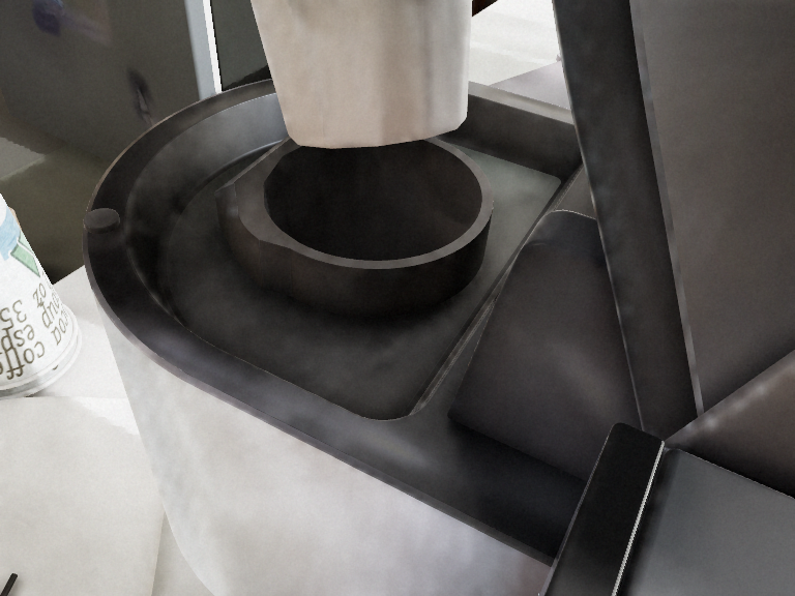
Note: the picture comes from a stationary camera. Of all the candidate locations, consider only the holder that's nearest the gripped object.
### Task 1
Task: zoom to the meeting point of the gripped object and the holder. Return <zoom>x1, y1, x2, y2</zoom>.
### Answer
<zoom>190, 0, 570, 380</zoom>
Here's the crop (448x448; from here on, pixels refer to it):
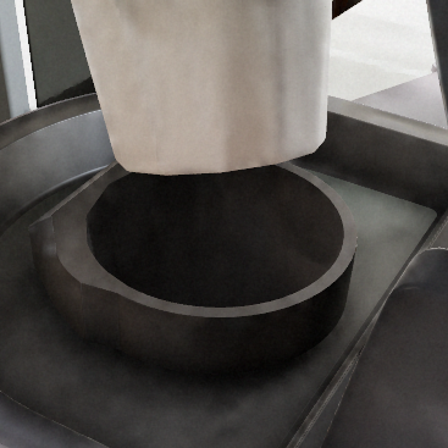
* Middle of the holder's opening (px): [215, 224]
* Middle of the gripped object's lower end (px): [221, 153]
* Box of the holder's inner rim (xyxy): [87, 159, 342, 306]
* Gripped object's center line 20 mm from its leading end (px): [208, 35]
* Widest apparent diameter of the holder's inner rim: 255 px
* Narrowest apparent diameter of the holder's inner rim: 146 px
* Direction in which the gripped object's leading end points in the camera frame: [0.09, 0.91, 0.39]
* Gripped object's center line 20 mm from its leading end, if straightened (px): [224, 44]
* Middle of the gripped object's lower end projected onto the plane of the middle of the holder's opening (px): [219, 197]
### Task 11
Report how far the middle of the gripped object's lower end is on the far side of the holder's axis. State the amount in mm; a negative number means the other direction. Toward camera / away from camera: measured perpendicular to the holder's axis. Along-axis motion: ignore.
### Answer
+8.9
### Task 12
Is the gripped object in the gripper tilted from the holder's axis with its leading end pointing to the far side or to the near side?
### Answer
Near side
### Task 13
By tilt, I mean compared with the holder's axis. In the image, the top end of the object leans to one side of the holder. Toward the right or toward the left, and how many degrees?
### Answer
Toward the left, 8.0°
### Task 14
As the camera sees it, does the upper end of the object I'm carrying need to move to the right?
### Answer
Yes
